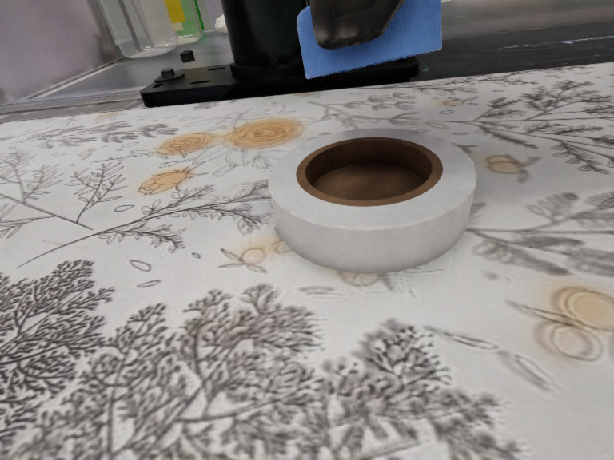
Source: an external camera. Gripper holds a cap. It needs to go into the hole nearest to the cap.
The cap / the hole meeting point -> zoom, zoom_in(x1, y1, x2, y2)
zoom_in(220, 0, 480, 260)
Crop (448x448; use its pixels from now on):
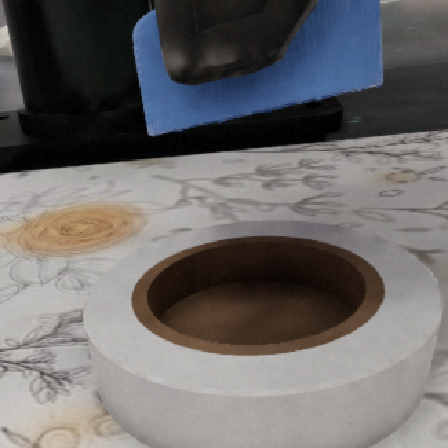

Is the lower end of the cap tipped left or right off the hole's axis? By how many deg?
7 degrees right

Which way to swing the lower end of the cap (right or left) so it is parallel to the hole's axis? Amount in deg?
7 degrees left

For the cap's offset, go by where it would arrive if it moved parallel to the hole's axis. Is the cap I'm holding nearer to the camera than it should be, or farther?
It's farther than it should be.

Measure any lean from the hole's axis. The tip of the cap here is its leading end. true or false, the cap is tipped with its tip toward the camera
true

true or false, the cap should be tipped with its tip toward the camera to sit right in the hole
false

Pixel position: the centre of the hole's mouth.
(252, 286)

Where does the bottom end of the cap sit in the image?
(260, 113)

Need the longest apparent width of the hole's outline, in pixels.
219

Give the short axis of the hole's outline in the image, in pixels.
102

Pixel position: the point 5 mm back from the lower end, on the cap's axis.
(256, 74)

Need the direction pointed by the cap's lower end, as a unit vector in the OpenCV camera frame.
[0.20, 0.89, 0.40]

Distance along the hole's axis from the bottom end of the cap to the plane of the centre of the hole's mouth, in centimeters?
2.6 cm

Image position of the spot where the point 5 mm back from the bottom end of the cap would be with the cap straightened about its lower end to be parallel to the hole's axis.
(260, 73)

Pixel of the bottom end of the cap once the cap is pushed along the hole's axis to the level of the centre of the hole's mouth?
(260, 278)
